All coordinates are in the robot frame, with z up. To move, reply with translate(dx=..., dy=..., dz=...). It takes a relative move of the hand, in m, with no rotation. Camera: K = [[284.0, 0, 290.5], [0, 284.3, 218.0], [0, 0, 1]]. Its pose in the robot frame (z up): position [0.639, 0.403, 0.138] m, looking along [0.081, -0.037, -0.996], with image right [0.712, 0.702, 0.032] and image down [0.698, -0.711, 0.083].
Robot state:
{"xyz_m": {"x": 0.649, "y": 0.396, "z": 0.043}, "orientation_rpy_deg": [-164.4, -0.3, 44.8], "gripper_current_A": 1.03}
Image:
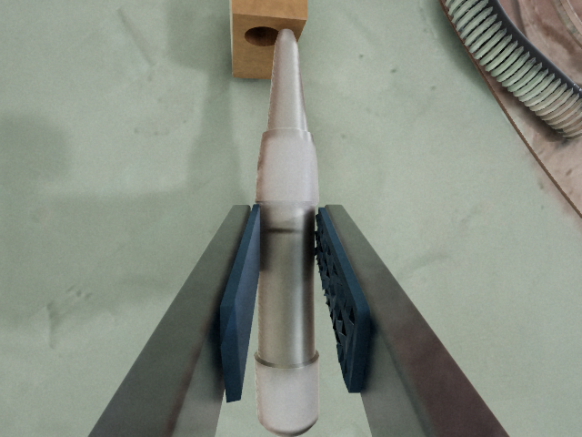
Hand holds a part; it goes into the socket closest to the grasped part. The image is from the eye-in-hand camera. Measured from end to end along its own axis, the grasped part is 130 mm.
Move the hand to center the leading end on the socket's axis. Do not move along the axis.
translate(dx=-0.006, dy=-0.006, dz=-0.005)
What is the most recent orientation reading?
[-164.4, -0.3, 44.8]
